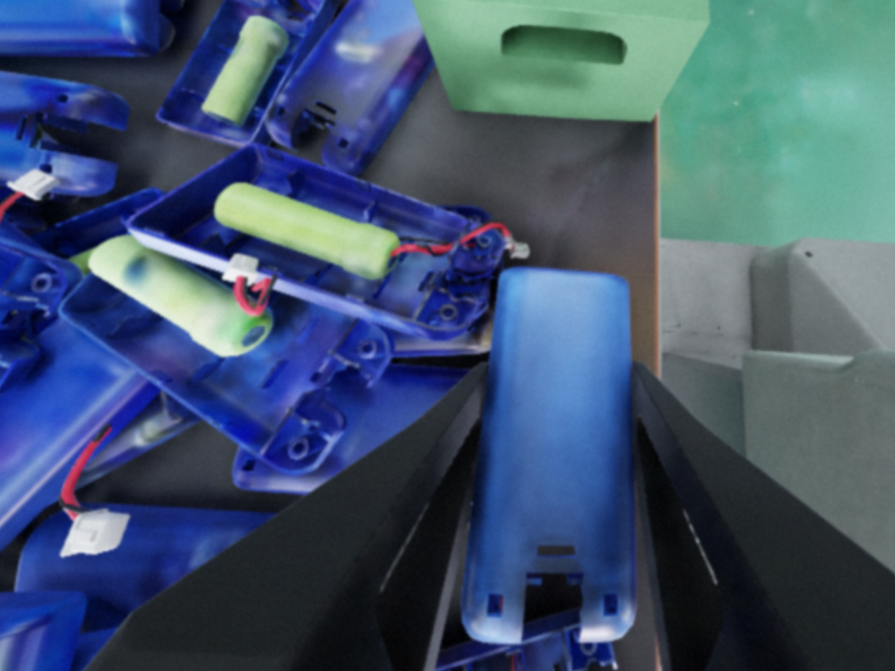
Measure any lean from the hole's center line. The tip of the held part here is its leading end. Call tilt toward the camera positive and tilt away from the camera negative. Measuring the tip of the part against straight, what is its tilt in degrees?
-10°
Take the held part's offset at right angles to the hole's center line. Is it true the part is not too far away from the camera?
No
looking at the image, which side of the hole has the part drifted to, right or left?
right
